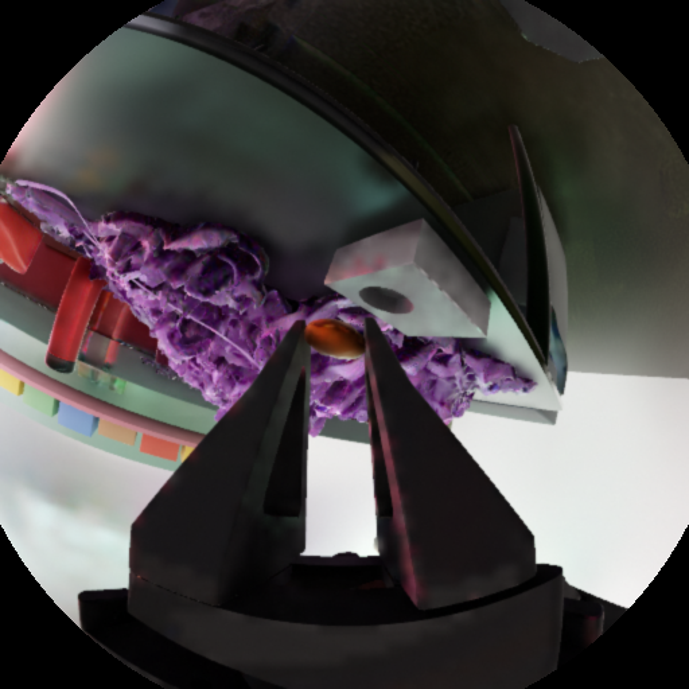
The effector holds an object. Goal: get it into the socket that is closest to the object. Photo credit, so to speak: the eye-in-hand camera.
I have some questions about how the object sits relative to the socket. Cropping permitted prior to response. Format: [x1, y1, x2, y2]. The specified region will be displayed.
[240, 150, 490, 400]
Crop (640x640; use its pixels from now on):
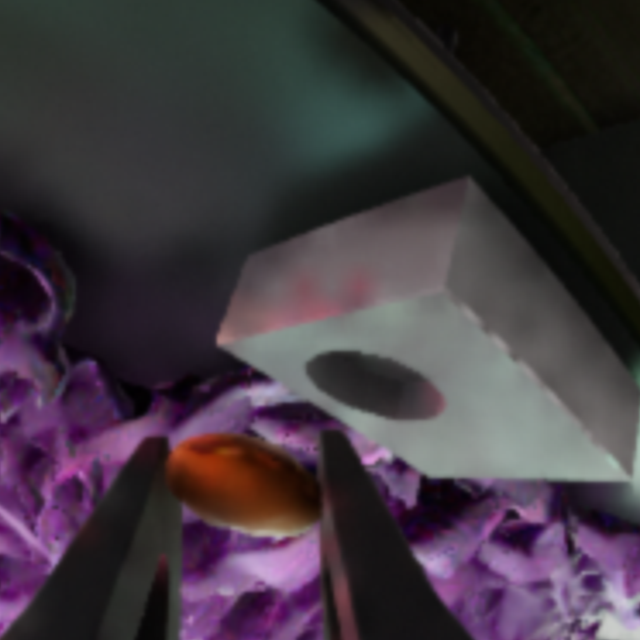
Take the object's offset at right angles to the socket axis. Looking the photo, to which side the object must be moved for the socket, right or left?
Right
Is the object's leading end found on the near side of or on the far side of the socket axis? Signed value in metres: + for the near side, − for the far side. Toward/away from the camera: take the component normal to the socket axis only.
0.0125
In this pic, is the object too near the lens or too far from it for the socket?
Too near
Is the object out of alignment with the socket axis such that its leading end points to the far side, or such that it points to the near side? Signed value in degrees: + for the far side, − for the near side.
1
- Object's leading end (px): (258, 440)
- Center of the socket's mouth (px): (375, 388)
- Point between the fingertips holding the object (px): (246, 464)
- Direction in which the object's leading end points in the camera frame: [0.26, -0.94, 0.22]
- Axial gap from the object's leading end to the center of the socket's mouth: 0.0169 m
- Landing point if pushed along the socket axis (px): (295, 329)
